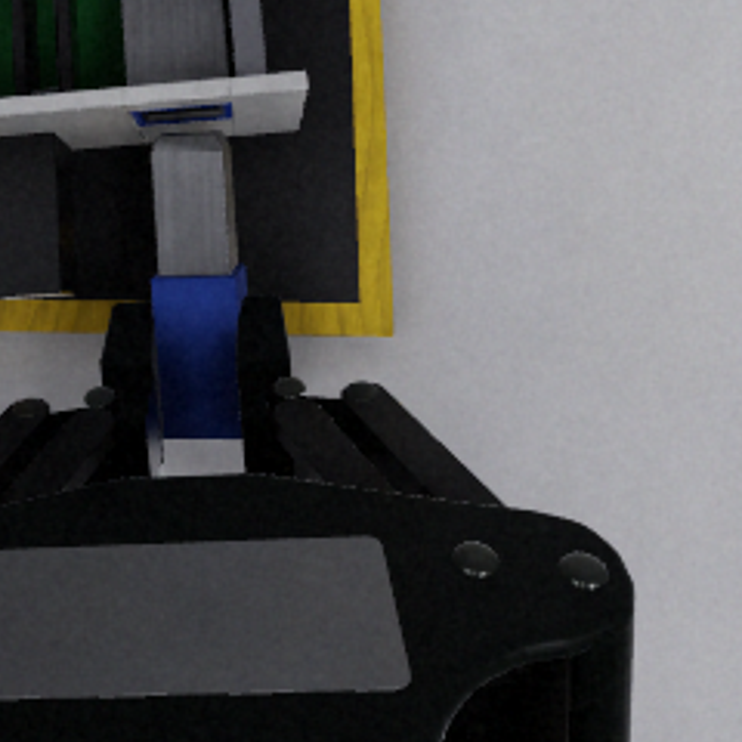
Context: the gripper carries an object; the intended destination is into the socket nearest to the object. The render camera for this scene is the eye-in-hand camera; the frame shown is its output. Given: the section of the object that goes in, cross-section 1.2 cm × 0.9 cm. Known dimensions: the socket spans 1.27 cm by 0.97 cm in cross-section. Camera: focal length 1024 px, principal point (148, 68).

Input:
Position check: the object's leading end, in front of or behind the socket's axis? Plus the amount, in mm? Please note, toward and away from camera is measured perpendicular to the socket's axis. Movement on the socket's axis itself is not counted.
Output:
Can't tell exactly from this view: probably between 13.0 mm in front and 1.0 mm in front. I'd look again from closer, or from another side.
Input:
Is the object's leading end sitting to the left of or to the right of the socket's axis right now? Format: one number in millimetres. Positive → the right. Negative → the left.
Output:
1.0
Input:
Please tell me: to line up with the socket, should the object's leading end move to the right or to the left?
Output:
left
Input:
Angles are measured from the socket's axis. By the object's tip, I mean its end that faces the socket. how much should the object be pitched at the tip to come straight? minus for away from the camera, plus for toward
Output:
-12.8°
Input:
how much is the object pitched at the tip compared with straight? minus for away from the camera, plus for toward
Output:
+12.8°
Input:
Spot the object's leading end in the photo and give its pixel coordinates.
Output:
(189, 132)
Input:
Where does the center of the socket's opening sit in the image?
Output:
(182, 115)
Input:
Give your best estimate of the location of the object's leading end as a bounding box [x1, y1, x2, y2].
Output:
[152, 129, 225, 136]
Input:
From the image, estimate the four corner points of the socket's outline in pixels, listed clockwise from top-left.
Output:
(140, 113), (220, 106), (222, 117), (146, 124)
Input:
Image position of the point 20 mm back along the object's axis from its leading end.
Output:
(197, 252)
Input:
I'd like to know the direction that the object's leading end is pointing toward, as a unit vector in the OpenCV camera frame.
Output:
[-0.07, -1.00, 0.02]
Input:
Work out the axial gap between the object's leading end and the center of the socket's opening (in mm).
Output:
3.7
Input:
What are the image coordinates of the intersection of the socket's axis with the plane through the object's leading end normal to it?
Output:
(184, 136)
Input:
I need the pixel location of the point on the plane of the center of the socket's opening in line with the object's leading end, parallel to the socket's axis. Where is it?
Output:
(188, 111)
